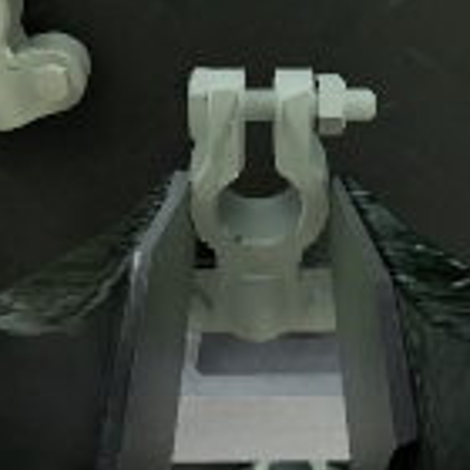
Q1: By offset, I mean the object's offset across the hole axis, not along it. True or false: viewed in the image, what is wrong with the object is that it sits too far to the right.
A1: False

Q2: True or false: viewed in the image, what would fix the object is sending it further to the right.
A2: True

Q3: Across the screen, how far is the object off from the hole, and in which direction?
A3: 7.5 mm to the left

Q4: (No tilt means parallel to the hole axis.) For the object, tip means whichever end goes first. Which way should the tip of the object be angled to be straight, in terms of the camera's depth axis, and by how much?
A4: Away from the camera, 13.0°

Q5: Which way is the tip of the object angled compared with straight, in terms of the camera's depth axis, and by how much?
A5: Toward the camera, 13.0°
